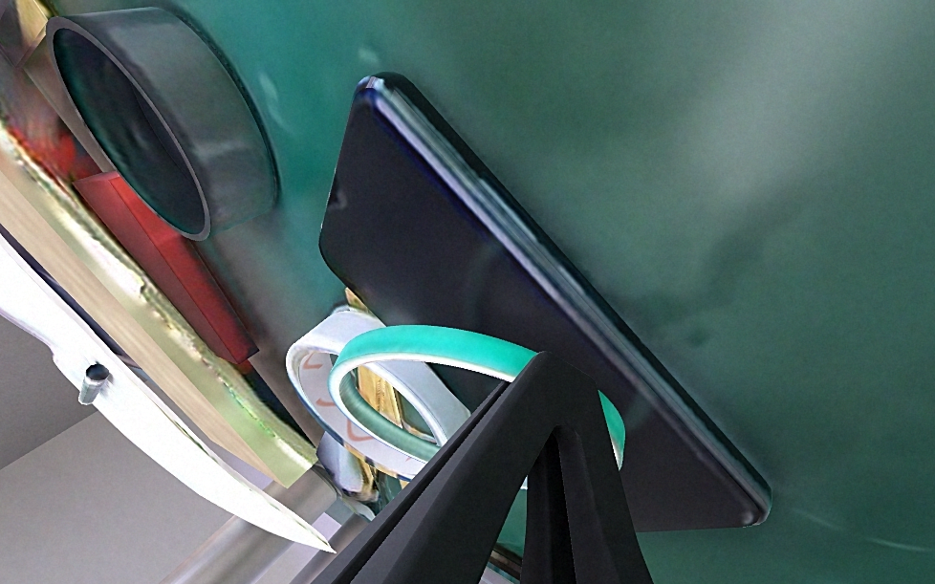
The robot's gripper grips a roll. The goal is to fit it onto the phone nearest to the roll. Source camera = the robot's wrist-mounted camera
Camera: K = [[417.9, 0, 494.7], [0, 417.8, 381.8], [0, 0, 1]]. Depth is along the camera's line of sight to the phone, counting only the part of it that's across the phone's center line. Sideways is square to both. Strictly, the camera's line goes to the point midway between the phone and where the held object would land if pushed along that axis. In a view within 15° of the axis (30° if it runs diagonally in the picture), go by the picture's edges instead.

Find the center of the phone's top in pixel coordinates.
(510, 370)

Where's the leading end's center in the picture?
(477, 416)

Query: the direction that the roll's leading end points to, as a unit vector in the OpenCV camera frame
[0.25, -0.84, 0.48]

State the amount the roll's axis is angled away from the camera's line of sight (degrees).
67

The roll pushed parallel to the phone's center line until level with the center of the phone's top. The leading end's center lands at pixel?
(512, 374)

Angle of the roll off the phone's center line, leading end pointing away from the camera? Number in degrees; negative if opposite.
-5

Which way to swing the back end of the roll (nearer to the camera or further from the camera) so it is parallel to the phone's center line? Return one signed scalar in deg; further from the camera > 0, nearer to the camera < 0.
-5

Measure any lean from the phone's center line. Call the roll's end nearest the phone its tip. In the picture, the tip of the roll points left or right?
left

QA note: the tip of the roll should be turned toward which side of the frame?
Right
